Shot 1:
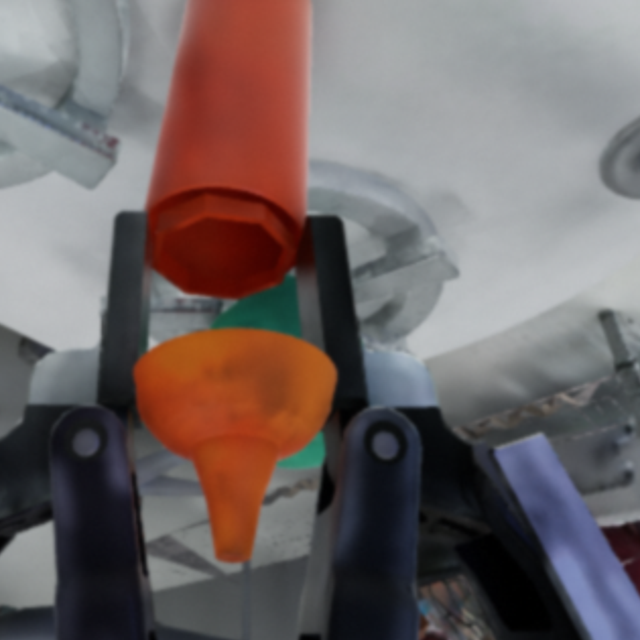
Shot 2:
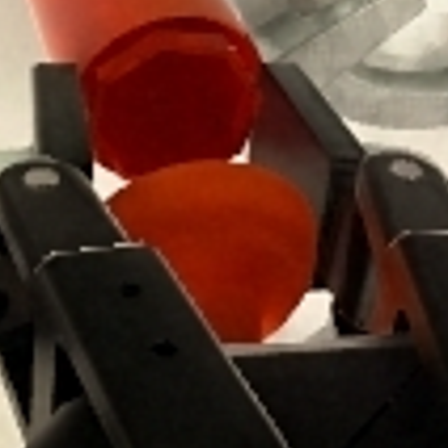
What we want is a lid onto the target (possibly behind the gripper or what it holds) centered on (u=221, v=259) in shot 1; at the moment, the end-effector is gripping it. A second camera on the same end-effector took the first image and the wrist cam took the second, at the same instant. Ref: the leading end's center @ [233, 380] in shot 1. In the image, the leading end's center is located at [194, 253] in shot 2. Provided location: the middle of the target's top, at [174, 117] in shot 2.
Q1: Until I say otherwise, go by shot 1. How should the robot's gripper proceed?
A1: Tilt the lid's rear end 3.1° to the left, pivoting on its leading end. Move the lid 2.5 mm to the left and 3.1 mm away from the viewer. Then slide it straight on.
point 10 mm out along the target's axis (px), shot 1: [221, 300]
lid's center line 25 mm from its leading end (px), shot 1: [240, 529]
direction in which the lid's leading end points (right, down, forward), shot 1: [-0.01, -0.77, 0.63]
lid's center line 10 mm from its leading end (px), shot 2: [205, 304]
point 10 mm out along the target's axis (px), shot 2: [187, 155]
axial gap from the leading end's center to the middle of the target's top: 28.6 mm
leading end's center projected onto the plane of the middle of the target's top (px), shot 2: [158, 133]
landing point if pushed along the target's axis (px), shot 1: [234, 250]
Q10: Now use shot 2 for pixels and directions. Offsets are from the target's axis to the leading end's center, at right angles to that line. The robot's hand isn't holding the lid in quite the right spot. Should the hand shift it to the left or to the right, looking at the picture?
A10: It should shift it to the right.
